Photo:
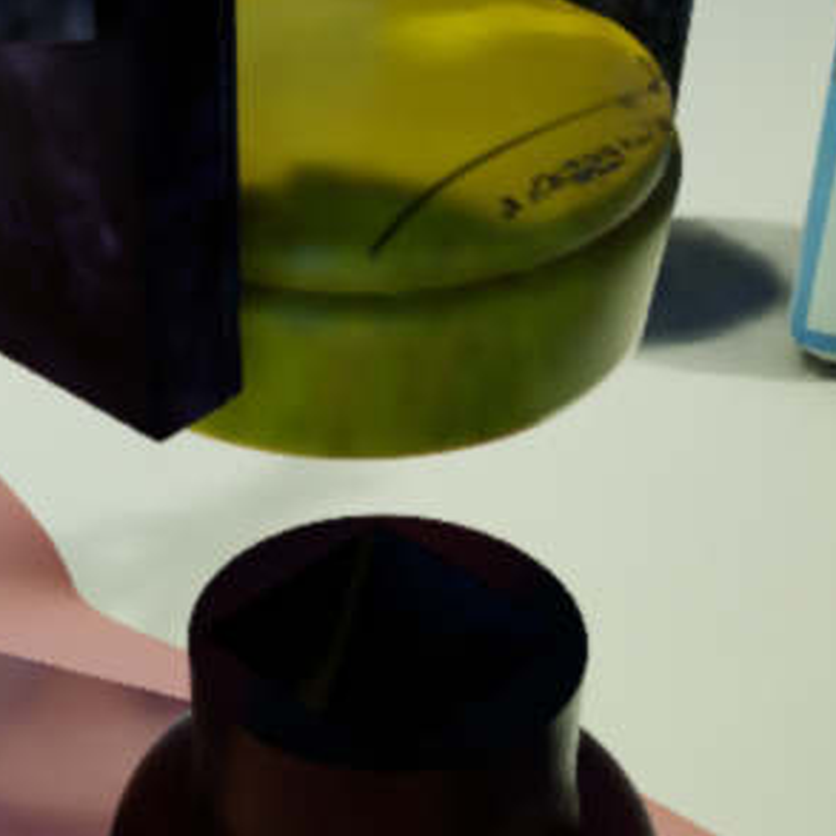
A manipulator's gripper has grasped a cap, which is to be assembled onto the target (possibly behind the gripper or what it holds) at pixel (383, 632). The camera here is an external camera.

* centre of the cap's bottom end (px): (346, 279)
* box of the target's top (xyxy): [186, 514, 587, 772]
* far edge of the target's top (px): (383, 513)
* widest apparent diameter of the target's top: 402 px
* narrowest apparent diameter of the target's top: 257 px
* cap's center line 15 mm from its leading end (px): (357, 80)
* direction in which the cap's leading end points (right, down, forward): [0.08, 0.73, 0.68]
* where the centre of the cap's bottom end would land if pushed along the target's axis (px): (343, 631)

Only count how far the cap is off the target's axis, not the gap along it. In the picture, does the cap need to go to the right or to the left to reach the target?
It needs to go to the right.

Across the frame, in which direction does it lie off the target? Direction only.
left

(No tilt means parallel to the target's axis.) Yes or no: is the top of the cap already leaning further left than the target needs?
no

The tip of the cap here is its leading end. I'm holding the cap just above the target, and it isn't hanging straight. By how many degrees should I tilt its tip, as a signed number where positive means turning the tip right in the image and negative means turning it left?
2°

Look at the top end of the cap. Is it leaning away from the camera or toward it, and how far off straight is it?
Toward the camera, 4 degrees

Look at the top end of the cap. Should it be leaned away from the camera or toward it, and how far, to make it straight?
Away from the camera, 4 degrees
